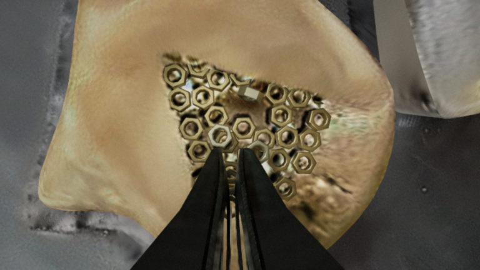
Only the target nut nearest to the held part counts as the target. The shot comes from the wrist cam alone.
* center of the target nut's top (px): (230, 173)
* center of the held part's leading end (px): (230, 180)
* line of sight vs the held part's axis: 7 degrees
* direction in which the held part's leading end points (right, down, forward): [-0.03, 0.03, 1.00]
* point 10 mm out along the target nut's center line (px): (232, 176)
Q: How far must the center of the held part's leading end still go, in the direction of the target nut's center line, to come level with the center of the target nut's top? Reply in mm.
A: Unclear from nearly end-on: roughly 0 to 6 mm. A side view would help.
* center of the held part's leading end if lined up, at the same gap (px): (230, 173)
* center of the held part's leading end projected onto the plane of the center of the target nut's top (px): (230, 180)
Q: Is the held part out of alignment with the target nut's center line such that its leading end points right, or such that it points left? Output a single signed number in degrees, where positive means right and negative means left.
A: +3
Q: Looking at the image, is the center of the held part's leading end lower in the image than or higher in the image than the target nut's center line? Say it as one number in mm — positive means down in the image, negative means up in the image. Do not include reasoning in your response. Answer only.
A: +3
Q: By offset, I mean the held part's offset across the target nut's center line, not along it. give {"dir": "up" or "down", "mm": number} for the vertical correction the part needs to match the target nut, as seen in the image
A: {"dir": "up", "mm": 3}
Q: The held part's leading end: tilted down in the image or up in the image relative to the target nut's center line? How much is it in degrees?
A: 0 degrees
